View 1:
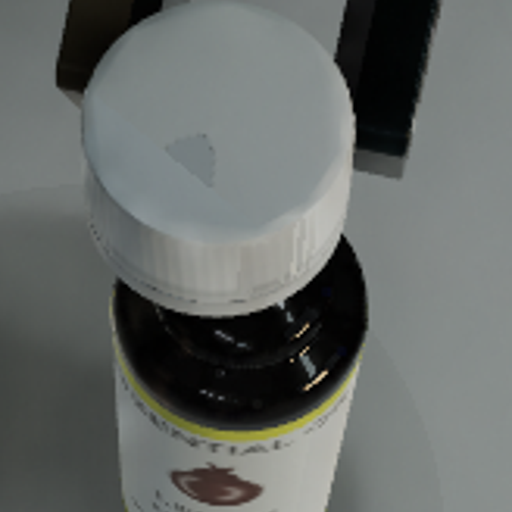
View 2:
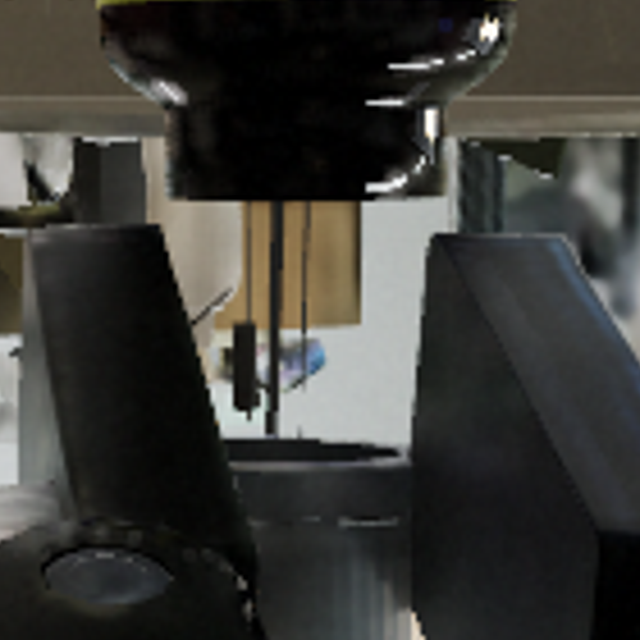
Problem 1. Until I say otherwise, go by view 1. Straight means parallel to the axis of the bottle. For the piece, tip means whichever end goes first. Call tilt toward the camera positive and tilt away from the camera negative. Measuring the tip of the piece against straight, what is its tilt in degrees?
+2°

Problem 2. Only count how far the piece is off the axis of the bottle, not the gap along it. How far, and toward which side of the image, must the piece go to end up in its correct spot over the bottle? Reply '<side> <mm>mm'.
right 2.7mm

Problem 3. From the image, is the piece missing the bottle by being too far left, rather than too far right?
Yes

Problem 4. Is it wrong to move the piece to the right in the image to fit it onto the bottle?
No
